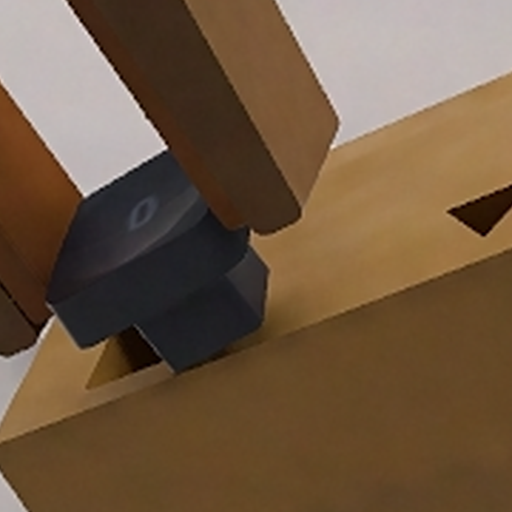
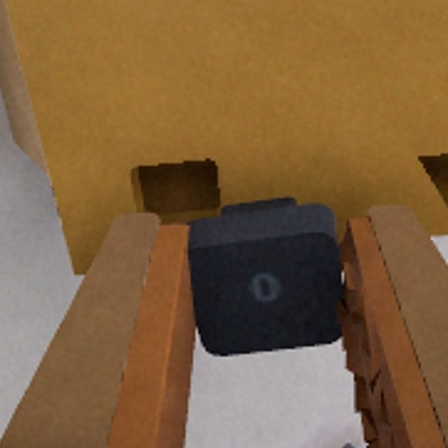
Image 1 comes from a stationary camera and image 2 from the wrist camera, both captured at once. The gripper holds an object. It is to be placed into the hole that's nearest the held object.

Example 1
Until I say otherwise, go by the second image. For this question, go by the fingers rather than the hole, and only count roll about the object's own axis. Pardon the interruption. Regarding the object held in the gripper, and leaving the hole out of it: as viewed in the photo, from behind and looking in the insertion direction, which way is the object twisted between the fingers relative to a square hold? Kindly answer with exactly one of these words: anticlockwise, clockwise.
anticlockwise
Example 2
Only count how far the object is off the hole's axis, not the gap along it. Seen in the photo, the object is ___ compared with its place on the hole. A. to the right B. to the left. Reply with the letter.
A
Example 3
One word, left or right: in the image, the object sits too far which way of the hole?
right
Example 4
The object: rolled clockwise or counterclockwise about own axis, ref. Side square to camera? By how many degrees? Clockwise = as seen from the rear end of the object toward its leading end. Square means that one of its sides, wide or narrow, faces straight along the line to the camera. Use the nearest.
Counterclockwise, 6°
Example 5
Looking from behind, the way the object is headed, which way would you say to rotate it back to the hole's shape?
Clockwise.
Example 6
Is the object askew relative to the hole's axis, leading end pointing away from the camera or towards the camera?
Towards
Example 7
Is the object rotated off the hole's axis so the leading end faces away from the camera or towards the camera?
Towards
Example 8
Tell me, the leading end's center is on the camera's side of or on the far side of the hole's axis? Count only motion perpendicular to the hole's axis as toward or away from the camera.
Far side
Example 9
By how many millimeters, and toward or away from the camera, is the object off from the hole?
4.0 mm away from the camera.
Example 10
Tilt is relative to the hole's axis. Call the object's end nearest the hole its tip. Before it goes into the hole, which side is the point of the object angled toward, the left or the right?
It's angled toward the right.
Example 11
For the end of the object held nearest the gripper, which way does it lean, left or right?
left
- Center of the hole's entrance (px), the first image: [145, 342]
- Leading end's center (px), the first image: [221, 319]
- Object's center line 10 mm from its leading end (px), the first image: [146, 227]
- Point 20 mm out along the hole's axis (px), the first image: [17, 140]
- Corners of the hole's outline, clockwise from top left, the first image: [112, 331], [206, 293], [180, 354], [82, 392]
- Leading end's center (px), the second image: [262, 232]
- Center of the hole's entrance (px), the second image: [178, 202]
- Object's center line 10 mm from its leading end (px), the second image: [265, 289]
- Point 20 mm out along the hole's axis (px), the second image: [174, 303]
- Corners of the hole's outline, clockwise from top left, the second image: [128, 167], [215, 158], [224, 234], [142, 243]
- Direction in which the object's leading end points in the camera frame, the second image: [0.00, -0.62, 0.79]
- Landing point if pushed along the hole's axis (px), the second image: [261, 226]
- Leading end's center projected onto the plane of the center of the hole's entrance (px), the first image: [229, 333]
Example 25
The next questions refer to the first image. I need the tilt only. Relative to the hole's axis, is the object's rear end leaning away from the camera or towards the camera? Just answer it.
Towards
